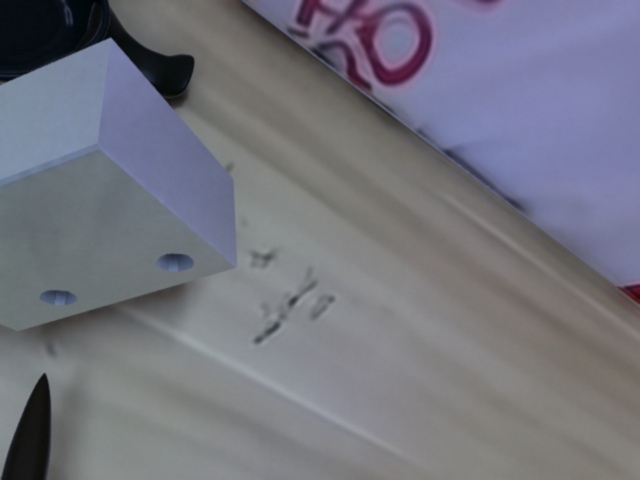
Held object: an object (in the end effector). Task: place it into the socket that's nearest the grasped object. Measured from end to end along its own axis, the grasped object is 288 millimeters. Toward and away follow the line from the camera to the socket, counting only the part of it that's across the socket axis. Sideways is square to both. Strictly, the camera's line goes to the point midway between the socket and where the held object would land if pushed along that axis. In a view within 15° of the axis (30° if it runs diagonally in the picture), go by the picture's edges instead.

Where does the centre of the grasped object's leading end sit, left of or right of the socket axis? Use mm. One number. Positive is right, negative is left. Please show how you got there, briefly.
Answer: Leading end at [44, 373], socket at [58, 297]
Gap along the axis ≈ 18.2 mm
Pushed straight in, it lands at [55, 302]
Its miss has a component of 2.5 px left
Scale that way ≈ 4.46 px/mm
Offset = 2.5 / 4.46 = 0.6 mm
Answer: -0.6
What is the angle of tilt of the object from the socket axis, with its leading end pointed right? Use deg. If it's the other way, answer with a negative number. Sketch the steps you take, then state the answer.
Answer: Leading end at [44, 373]
10 mm back along its center line: [36, 417]
If it were straight, that would be at [38, 417]
The difference has a component of 2.1 px left
At about 5.03 px/mm, that's 2.1 / 5.03 = 0.4 mm
Its rear end leans asin(0.4 / 10) = 2° that way, so its leading end points right
Answer: 2
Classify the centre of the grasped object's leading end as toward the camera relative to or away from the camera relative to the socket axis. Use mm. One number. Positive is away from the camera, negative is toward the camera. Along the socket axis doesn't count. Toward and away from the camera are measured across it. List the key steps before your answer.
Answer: Leading end at [44, 373], socket at [58, 297]
Gap along the axis ≈ 18.2 mm
Pushed straight in, it lands at [55, 302]
Its miss has a component of 4.9 px away from the camera
Scale that way ≈ 1.73 px/mm
Offset = 4.9 / 1.73 = 2.8 mm
Answer: 2.8
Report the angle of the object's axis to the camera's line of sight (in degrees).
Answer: 71
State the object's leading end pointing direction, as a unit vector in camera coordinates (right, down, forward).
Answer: [-0.09, -0.84, 0.54]
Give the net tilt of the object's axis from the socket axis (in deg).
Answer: 3
